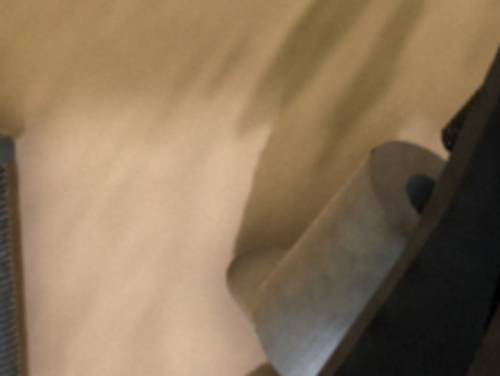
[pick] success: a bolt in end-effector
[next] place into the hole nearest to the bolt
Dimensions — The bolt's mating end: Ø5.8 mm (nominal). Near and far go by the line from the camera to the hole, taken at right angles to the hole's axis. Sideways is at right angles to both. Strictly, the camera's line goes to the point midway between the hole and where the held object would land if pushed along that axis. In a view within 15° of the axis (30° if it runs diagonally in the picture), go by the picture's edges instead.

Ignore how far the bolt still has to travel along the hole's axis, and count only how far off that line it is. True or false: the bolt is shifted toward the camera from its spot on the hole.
False
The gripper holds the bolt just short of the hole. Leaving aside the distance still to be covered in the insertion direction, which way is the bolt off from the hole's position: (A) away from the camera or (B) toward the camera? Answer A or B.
A
